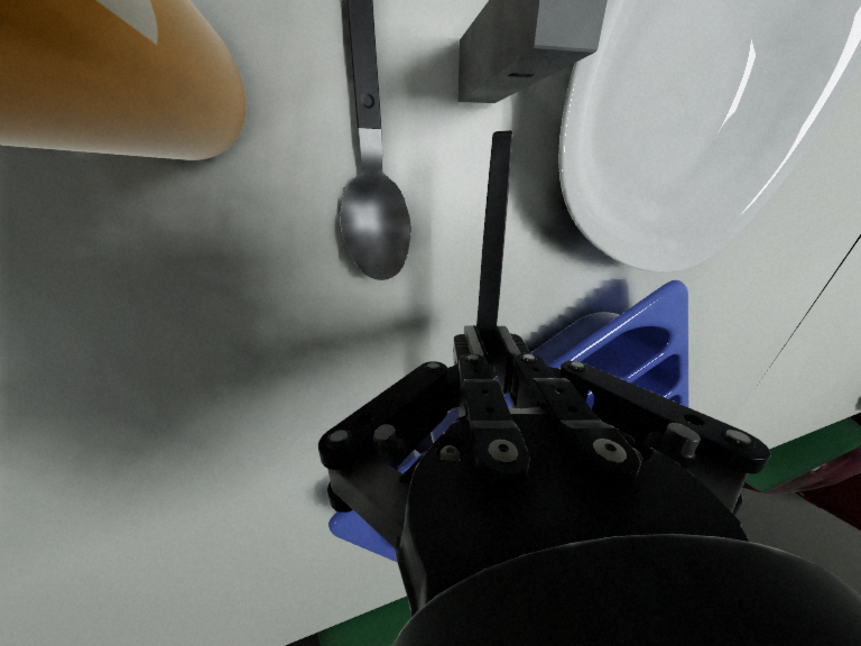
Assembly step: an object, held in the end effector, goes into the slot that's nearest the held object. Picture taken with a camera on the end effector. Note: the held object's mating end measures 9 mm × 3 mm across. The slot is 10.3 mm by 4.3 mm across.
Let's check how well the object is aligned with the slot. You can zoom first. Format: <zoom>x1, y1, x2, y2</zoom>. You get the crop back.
<zoom>400, 30, 570, 200</zoom>
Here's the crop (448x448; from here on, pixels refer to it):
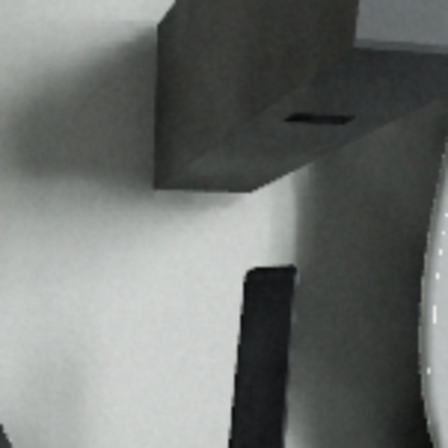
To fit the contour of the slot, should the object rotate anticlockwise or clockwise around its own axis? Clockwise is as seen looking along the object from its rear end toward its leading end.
clockwise
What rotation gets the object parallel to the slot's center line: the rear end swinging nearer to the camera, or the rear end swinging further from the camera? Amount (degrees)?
3.8° further
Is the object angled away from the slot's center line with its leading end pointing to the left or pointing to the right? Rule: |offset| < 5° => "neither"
neither
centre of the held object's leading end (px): (272, 266)
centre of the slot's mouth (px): (319, 119)
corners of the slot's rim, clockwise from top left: (281, 121), (294, 113), (358, 116), (343, 124)
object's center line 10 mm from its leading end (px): (266, 337)
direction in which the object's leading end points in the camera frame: [0.00, -0.91, -0.41]
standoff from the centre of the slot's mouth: 18.5 mm
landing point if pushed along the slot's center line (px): (285, 118)
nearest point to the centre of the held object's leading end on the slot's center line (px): (303, 266)
